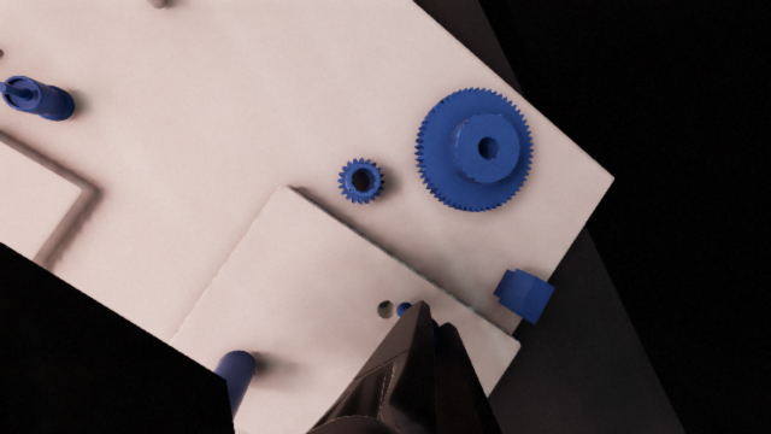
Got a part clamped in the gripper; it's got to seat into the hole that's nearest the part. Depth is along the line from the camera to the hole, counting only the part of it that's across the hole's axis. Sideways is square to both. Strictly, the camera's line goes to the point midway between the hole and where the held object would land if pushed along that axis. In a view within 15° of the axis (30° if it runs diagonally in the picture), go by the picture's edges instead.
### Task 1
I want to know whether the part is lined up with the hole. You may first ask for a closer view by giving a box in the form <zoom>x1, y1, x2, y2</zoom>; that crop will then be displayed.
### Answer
<zoom>340, 250, 470, 380</zoom>
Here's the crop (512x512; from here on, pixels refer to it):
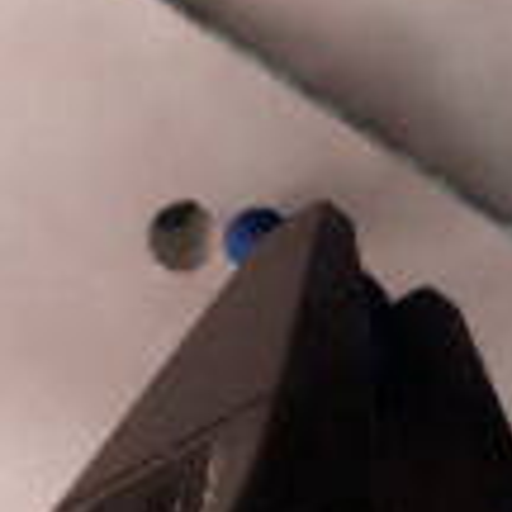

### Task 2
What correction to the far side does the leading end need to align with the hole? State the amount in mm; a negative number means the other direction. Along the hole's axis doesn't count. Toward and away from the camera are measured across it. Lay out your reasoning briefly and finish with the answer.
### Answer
Leading end at x=255, y=237, hole at x=184, y=236
Gap along the axis ≈ 1.5 mm
Pushed straight in, it lands at x=252, y=232
Its miss has a component of 30.0 px to the far side
Scale that way ≈ 7.57 px/mm
Offset = 30.0 / 7.57 = 4.0 mm
Answer: -4.0

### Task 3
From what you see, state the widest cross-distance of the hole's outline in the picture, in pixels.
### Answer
74 px

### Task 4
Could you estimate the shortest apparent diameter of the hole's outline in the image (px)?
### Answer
68 px

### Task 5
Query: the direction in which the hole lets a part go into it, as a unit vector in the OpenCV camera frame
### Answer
[-0.17, -0.08, 0.98]

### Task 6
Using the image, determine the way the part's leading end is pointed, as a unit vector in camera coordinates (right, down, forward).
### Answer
[-0.23, -0.04, 0.97]

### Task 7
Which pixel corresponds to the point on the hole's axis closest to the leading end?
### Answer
x=186, y=241
